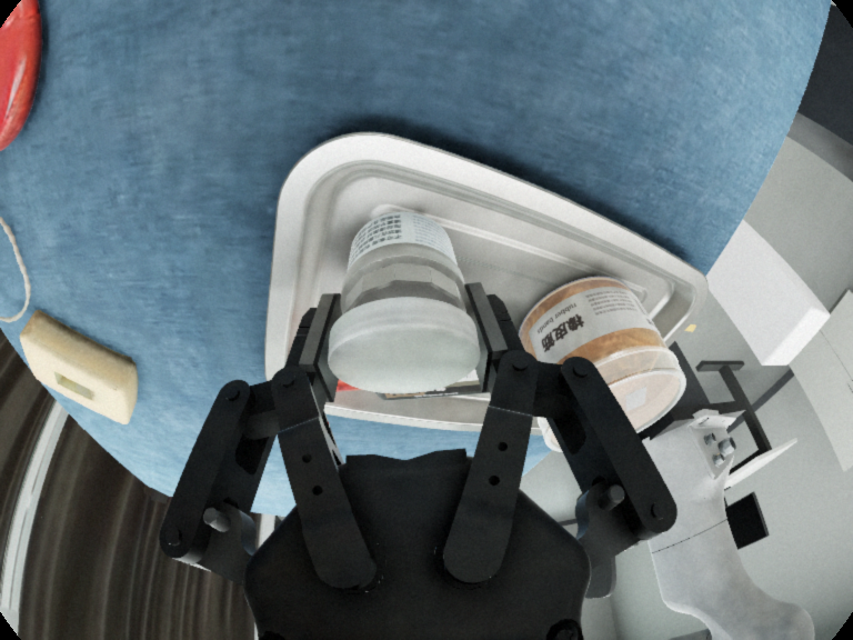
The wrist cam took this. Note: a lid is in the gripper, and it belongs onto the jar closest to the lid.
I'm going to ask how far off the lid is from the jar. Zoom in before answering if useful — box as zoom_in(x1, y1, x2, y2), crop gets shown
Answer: zoom_in(240, 200, 490, 450)
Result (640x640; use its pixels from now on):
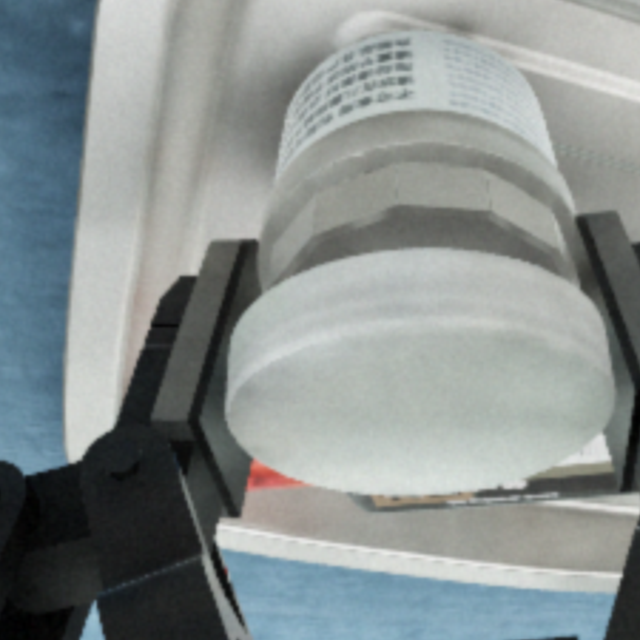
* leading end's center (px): [418, 357]
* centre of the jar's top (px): [424, 329]
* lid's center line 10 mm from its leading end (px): [421, 422]
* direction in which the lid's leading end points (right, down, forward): [-0.07, -0.84, 0.53]
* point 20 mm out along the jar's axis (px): [430, 442]
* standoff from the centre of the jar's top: 5.4 mm
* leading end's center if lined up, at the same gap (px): [425, 357]
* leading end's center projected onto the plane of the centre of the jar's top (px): [417, 329]
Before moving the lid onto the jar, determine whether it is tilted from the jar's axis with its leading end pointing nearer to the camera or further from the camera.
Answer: nearer
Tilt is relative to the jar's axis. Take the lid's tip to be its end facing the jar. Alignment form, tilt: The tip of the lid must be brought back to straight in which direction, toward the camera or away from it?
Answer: The tip must be brought back 12° away from the camera.
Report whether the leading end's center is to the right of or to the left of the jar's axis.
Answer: left
